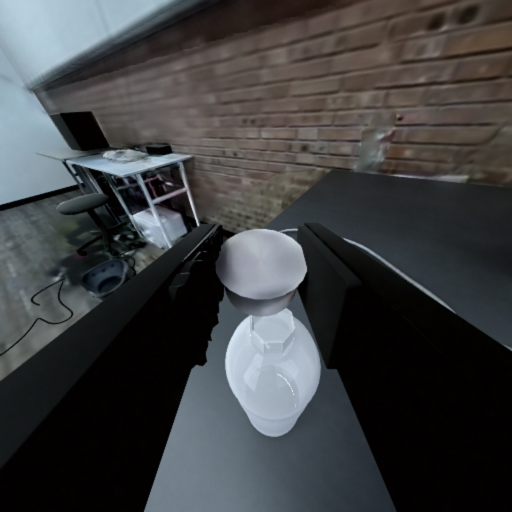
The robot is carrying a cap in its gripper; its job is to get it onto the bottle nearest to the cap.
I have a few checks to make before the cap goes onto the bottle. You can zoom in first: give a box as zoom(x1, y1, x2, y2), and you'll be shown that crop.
zoom(160, 230, 330, 400)
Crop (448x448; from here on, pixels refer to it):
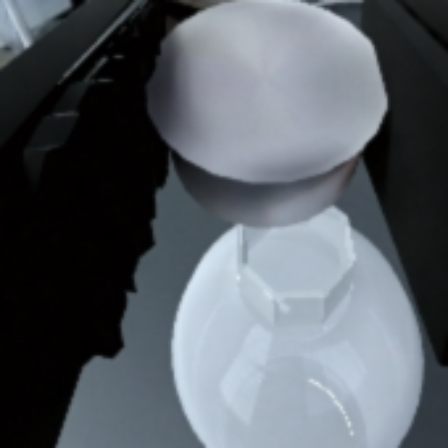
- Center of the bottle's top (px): (294, 239)
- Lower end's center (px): (264, 138)
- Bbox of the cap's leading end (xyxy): [171, 70, 359, 228]
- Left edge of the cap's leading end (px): (172, 138)
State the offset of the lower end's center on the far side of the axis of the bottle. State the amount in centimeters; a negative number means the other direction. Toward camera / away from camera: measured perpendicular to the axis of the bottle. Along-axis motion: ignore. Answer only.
0.04
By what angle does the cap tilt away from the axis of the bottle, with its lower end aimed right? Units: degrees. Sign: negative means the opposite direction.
-3.0
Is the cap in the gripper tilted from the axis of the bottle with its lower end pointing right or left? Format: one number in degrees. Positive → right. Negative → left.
-3.0
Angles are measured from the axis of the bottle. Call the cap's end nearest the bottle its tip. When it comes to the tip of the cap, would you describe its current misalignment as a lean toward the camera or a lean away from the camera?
Away
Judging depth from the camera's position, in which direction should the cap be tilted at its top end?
Away from the camera's position
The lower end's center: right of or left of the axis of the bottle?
Left
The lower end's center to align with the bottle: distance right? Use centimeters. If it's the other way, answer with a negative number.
0.48
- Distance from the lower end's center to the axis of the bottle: 0.48 cm
